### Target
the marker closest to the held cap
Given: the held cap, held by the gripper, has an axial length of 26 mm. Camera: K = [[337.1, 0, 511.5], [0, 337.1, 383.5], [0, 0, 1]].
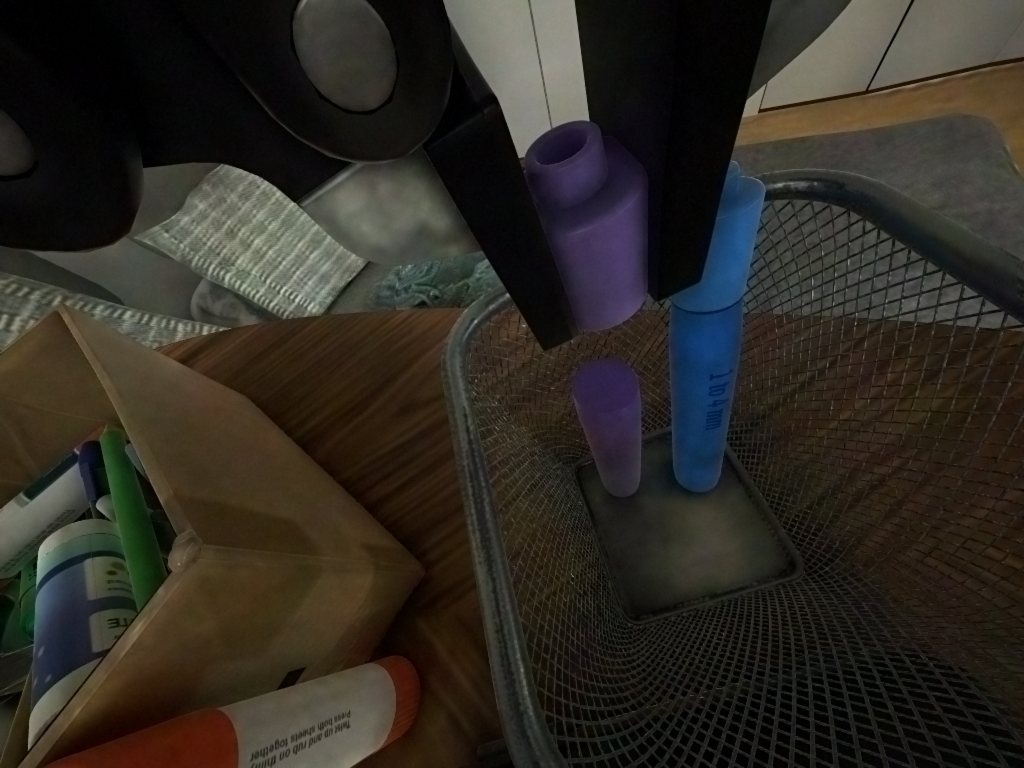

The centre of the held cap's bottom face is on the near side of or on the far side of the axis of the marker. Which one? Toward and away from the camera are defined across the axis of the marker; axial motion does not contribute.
far side
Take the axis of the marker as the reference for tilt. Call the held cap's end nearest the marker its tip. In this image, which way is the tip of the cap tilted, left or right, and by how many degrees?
Right, 5 degrees
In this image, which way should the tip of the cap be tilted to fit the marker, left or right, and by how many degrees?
Left, 5 degrees
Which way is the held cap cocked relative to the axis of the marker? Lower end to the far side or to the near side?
far side
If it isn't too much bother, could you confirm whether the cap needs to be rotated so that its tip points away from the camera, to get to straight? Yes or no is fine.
No
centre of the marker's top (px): [604, 384]
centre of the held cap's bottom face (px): [599, 295]
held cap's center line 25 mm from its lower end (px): [563, 152]
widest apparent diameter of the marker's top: 67 px
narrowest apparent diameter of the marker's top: 56 px
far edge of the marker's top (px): [601, 357]
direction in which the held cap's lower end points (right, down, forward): [0.37, 0.43, 0.82]
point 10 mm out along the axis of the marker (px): [601, 361]
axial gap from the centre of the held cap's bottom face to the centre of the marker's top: 28.2 mm
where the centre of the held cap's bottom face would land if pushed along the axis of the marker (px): [607, 376]
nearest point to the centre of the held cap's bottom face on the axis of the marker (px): [593, 304]
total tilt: 6°
